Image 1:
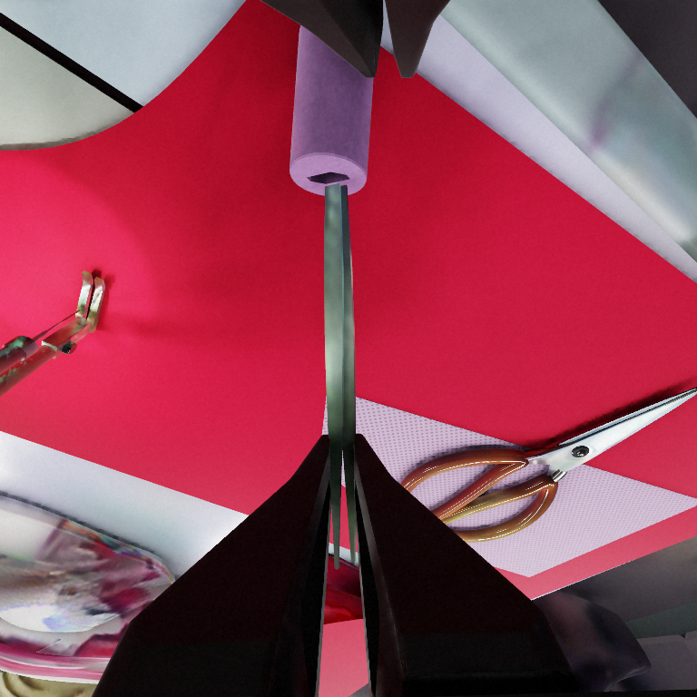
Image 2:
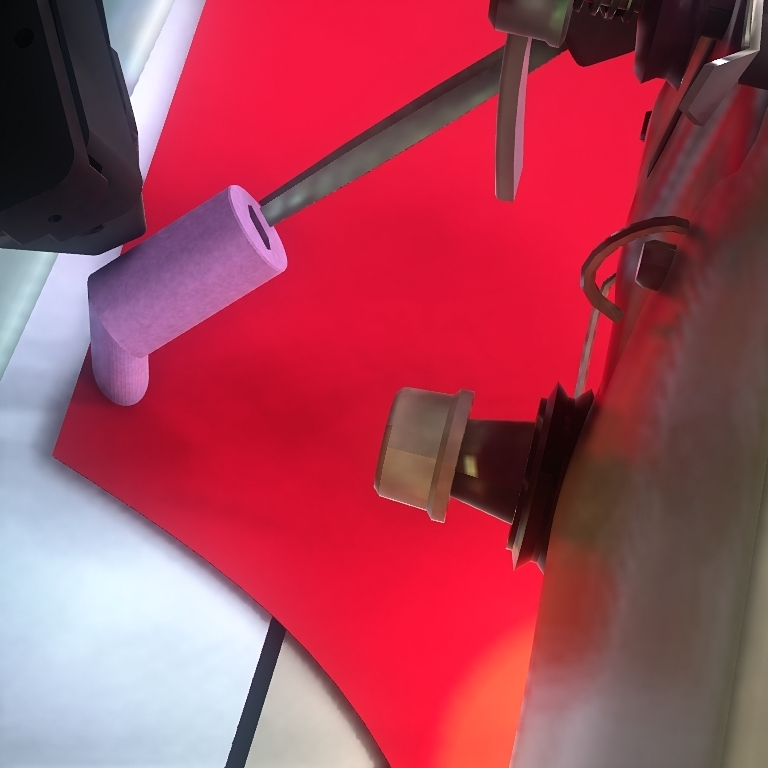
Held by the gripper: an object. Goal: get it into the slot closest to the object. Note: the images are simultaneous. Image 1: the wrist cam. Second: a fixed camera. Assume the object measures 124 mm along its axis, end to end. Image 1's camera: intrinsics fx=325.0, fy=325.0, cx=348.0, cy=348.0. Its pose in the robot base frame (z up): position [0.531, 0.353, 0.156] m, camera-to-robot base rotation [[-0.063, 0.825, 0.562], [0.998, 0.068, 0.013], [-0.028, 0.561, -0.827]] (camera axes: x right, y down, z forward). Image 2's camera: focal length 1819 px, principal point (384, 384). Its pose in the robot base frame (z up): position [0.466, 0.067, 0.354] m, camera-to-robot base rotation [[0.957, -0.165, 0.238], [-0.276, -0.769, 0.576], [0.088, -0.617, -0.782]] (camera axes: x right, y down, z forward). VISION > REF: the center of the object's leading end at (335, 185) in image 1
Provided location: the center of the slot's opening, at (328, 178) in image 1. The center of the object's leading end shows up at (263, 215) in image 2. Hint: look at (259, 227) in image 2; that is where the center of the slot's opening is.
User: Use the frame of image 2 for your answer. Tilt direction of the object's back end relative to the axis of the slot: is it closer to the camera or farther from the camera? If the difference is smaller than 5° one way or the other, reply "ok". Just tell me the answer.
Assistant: farther
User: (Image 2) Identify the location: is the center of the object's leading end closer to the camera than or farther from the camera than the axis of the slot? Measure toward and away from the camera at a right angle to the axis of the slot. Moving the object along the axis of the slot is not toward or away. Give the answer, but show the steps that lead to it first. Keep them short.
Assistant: Image 2: leading end at (263, 215), slot at (259, 227)
Image 1: leading end at (335, 185), slot at (328, 178)
Let g be the gap along the axis, d the offset away from image 2's camera, and s the offset downward in image 2
s ≈ -1.8 mm
In image 2 it looks 2.3 mm out along the axis: 0.96 g + 0.27 d = 2.3
In image 1 it looks 2.4 mm across the axis (right is positive): 0.74 d - 0.67 s = 2.4
Solving: g = 1.9 mm, d = 1.6 mm
=> farther
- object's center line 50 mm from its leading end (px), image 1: (339, 350)
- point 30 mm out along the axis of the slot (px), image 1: (321, 277)
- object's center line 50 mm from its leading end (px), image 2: (449, 101)
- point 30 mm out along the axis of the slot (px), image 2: (367, 159)
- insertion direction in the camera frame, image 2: [-0.83, 0.49, 0.25]
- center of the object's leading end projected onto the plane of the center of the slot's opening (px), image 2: (256, 219)
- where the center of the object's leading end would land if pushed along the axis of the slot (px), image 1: (336, 178)
